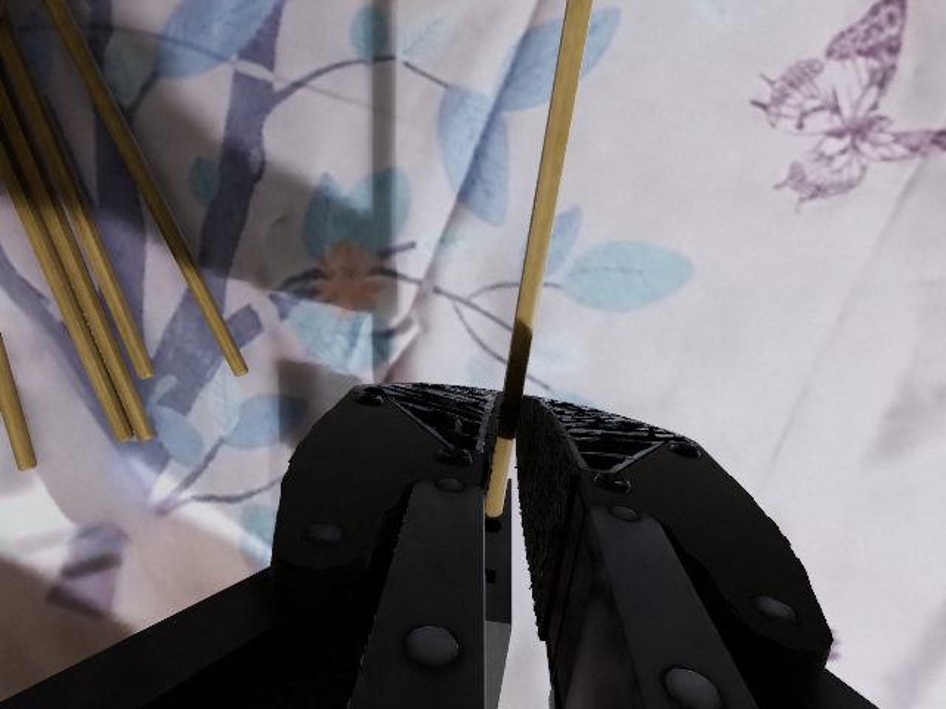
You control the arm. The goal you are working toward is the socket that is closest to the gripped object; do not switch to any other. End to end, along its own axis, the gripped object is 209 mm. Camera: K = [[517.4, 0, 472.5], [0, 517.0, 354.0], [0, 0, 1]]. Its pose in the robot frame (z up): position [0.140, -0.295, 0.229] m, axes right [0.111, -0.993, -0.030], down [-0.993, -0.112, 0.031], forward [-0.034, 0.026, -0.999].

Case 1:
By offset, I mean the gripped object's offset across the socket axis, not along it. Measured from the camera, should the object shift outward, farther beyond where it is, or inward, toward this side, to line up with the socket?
Inward

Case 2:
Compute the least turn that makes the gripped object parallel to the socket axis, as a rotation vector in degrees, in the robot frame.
[0, -6, 1]

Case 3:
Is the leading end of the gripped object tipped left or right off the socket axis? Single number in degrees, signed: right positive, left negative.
-1.0

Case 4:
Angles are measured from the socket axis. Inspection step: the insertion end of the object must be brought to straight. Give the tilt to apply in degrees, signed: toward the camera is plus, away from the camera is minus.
-5.6°

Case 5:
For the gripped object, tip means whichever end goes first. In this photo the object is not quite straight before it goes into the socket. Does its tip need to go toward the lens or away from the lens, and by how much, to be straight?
Away from the lens, 5.6°

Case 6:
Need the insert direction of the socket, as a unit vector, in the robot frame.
[-0.96, 0.02, -0.27]
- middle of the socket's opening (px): (490, 525)
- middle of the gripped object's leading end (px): (491, 513)
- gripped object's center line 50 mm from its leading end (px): (521, 338)
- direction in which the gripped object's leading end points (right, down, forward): [-0.15, 0.97, 0.21]
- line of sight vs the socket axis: 54.3°
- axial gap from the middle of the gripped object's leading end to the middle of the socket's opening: 1.6 mm
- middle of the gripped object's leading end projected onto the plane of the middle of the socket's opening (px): (491, 518)
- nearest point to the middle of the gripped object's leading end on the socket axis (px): (490, 520)
